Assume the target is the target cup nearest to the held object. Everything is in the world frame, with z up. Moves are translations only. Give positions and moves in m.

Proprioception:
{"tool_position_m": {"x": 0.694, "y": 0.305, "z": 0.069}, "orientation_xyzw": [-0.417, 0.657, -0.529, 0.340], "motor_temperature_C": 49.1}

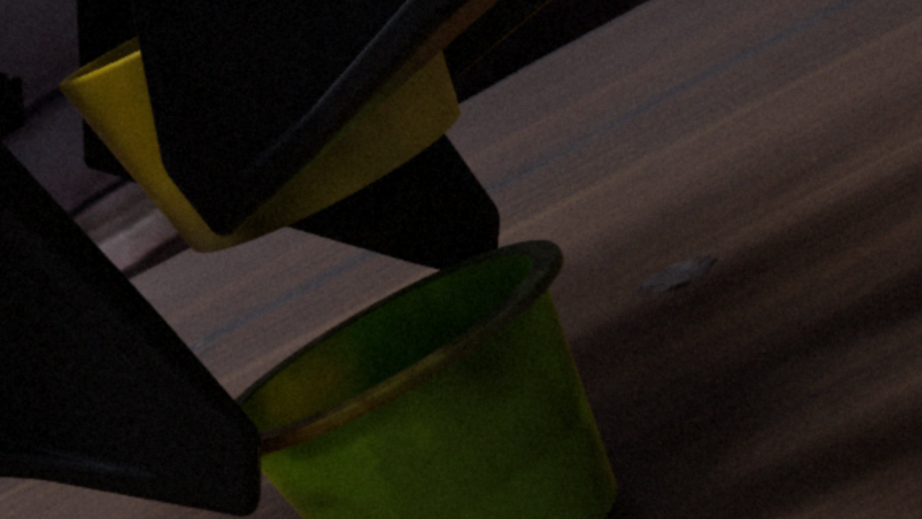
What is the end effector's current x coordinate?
0.694
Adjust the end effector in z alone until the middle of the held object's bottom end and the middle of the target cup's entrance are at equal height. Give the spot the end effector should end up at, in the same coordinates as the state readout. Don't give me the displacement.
{"x": 0.694, "y": 0.305, "z": 0.047}
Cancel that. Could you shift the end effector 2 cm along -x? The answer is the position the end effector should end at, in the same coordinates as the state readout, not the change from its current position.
{"x": 0.674, "y": 0.305, "z": 0.069}
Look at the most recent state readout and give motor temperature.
49.1 C
